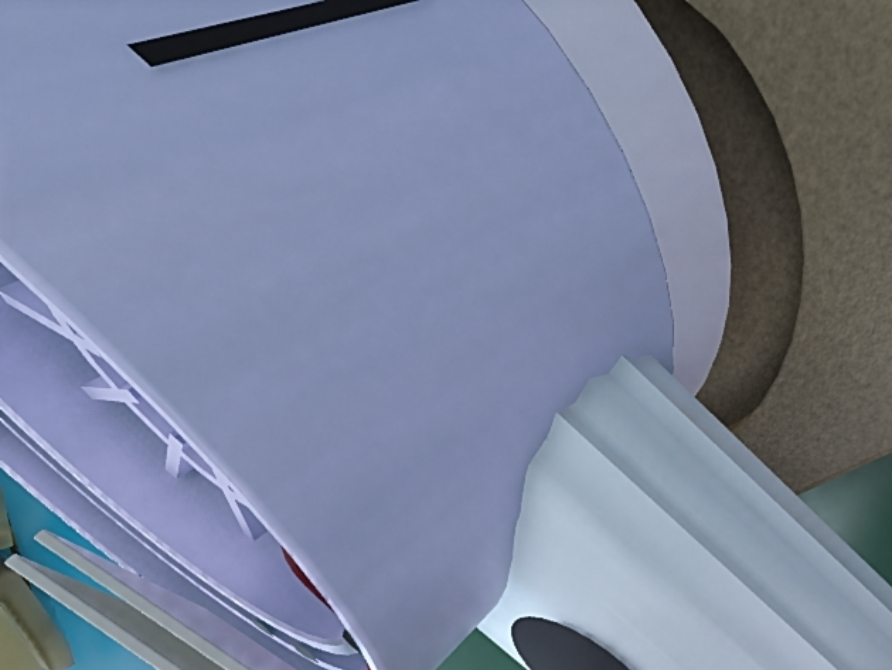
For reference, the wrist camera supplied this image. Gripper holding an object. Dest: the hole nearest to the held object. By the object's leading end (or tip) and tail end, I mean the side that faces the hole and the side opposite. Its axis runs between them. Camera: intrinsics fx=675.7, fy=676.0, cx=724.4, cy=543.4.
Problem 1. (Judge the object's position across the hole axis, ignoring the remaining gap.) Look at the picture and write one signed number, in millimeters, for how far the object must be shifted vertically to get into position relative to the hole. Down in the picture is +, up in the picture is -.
+7 mm
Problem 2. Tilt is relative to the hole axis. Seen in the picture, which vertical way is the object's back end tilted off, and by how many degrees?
Down, 12°
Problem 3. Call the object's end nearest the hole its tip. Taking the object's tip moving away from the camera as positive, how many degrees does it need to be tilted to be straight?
12°
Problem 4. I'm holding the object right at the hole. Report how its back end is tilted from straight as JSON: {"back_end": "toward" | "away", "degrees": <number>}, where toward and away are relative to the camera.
{"back_end": "away", "degrees": 12}
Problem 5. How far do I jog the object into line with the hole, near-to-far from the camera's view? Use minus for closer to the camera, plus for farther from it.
+2 mm
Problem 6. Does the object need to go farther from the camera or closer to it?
Farther from the camera, by 2 mm.
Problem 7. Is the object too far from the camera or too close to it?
Too close to the camera, by 2 mm.
